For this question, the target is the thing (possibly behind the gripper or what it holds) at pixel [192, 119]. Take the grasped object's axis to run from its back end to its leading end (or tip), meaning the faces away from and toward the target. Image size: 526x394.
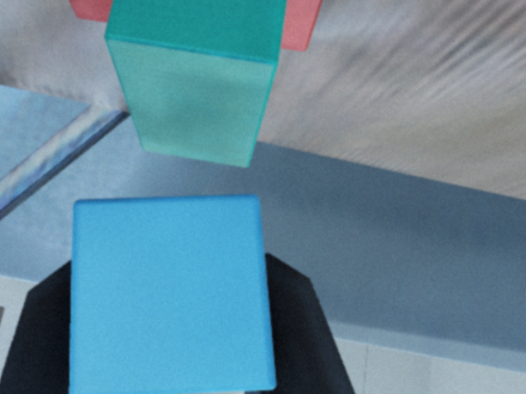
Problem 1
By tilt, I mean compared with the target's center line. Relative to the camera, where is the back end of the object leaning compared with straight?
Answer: Toward the camera

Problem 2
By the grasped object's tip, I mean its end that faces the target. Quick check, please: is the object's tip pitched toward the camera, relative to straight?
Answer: No

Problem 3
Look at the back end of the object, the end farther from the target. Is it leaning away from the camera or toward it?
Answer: Toward it

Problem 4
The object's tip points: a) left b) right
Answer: a

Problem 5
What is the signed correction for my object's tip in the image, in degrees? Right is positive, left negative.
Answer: 12°
